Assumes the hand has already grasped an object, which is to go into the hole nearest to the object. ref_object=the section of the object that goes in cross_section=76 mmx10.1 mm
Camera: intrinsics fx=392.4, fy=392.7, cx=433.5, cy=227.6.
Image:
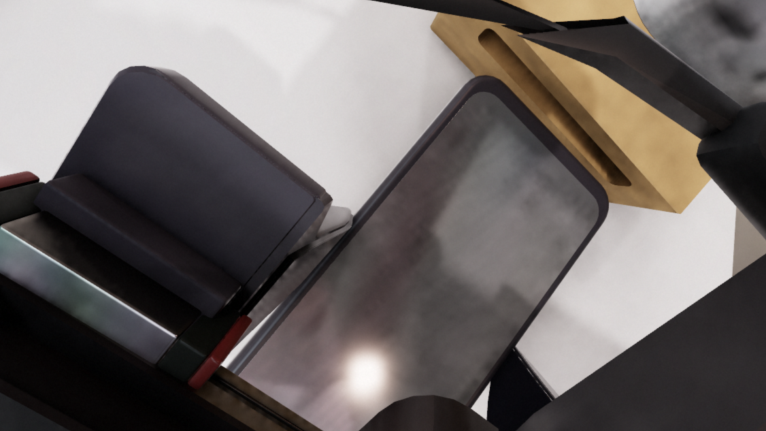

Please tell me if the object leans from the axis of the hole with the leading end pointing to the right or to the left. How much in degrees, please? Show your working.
Leading end at (551, 137)
50 mm back along its center line: (472, 239)
If it were straight, that would be at (465, 236)
The difference has a component of 7.0 px to the right
At about 2.7 px/mm, that's 7.0 / 2.7 = 2.6 mm
Its rear end leans asin(2.6 / 50) = 3° that way, so its leading end points to the left
Final answer: left, 3 deg

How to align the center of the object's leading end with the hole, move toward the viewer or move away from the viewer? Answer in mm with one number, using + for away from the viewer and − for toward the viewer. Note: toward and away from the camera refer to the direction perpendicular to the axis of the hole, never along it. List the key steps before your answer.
Leading end at (551, 137), hole at (557, 114)
Gap along the axis ≈ 7.5 mm
Pushed straight in, it lands at (564, 122)
Its miss has a component of 1.9 px away from the viewer
Scale that way ≈ 1.12 px/mm
Offset = 1.9 / 1.12 = 1.7 mm
Final answer: -1.7

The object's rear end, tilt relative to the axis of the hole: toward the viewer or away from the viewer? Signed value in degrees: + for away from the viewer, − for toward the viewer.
-8

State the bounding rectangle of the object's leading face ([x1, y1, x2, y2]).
[486, 71, 612, 193]

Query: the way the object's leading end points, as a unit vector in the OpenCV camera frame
[0.62, -0.77, 0.15]
